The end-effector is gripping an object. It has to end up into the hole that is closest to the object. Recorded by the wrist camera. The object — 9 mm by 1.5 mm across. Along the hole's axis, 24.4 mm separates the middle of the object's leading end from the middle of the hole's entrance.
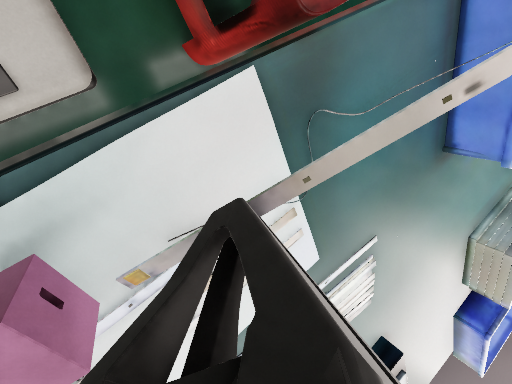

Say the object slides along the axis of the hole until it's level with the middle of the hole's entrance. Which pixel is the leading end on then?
[73, 313]

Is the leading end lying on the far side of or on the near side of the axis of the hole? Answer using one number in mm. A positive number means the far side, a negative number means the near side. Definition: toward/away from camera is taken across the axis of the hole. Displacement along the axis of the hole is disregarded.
+6.6

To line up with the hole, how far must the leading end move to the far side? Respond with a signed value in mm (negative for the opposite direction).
-6.6

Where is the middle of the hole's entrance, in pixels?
[52, 298]

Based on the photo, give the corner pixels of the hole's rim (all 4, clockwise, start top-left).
[41, 286], [64, 302], [61, 310], [38, 295]

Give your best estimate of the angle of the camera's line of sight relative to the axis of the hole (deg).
56

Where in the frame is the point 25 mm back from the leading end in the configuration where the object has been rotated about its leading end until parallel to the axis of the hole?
[174, 254]

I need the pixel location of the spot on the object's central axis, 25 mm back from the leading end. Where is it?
[165, 259]

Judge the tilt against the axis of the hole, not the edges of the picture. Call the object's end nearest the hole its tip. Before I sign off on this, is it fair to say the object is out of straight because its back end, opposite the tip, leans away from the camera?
No

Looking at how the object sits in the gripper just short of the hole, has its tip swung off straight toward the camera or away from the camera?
Its tip has swung 21° away from the camera.

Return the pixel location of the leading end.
[124, 283]

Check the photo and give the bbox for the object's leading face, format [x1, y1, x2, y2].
[115, 277, 132, 289]

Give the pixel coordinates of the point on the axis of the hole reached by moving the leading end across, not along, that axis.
[106, 267]

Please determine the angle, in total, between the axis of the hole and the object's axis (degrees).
21
